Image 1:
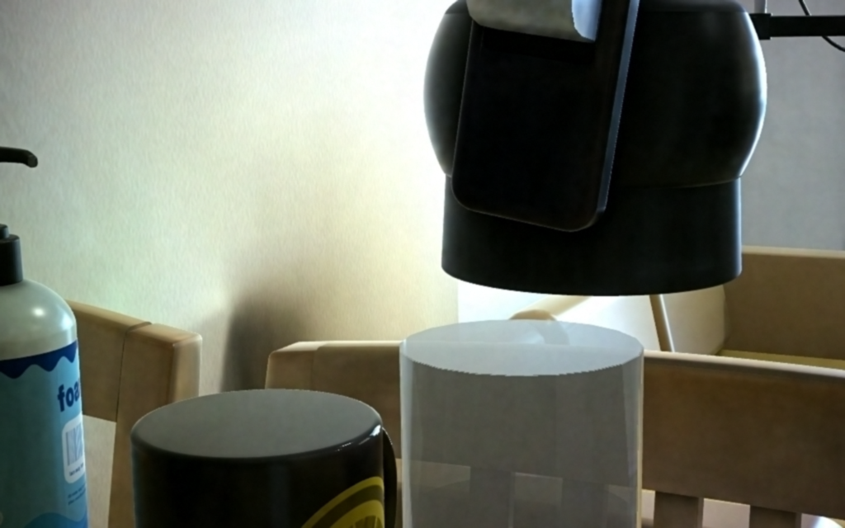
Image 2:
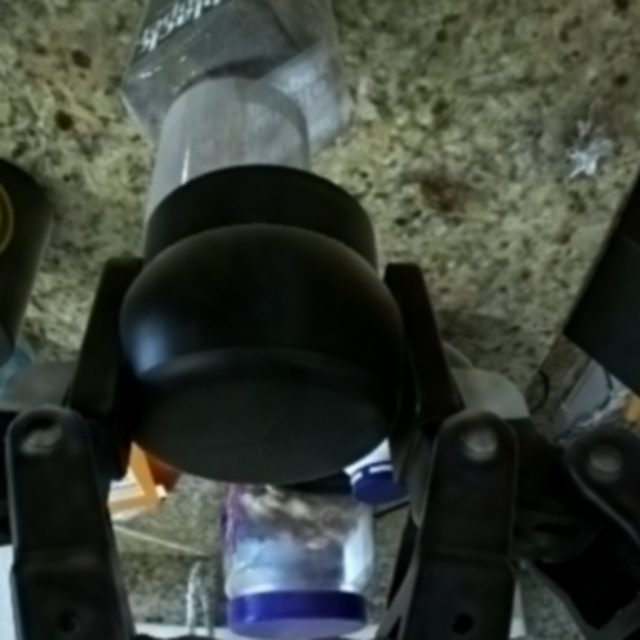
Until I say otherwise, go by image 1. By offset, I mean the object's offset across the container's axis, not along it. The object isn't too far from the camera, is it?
No, it isn't.
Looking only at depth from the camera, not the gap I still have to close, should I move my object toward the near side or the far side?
Toward the far side.
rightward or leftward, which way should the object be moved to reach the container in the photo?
leftward
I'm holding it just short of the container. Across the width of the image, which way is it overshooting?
To the right.
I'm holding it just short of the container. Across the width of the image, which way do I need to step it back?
To the left.
